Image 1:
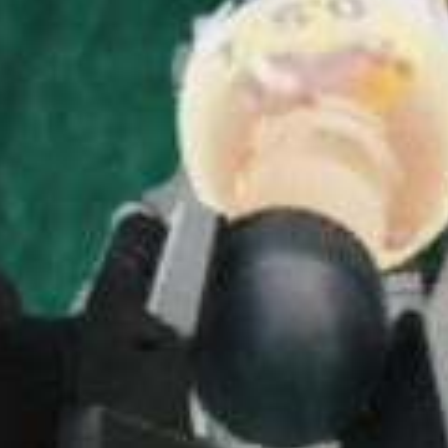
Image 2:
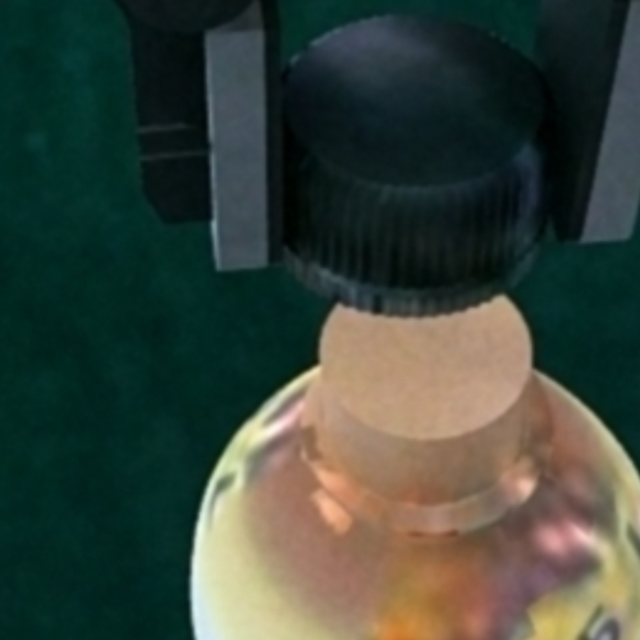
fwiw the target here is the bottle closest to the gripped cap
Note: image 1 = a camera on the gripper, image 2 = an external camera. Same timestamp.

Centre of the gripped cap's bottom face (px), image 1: (283, 304)
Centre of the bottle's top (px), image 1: (312, 227)
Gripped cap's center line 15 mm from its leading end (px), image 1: (286, 348)
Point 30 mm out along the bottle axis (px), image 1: (297, 313)
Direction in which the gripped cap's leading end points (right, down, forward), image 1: [-0.01, -0.12, 0.99]
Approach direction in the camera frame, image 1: [0.11, -0.20, 0.97]
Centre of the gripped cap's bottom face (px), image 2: (405, 217)
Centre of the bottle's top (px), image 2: (424, 350)
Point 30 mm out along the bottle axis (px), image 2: (423, 191)
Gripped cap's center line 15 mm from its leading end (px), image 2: (411, 112)
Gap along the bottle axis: 27 mm
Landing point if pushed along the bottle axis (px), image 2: (408, 360)
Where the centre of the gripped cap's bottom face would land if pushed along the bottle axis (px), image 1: (298, 227)

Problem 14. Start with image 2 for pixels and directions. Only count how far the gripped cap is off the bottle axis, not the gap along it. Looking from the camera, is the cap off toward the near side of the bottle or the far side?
Near side

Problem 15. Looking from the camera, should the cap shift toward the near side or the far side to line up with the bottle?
Far side

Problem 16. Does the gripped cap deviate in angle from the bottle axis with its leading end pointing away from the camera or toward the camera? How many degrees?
Toward, 7.9 deg

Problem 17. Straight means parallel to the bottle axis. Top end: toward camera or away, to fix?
toward

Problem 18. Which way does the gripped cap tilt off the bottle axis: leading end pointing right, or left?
Left

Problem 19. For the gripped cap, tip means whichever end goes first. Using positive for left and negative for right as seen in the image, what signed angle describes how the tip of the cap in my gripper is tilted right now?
3.0°
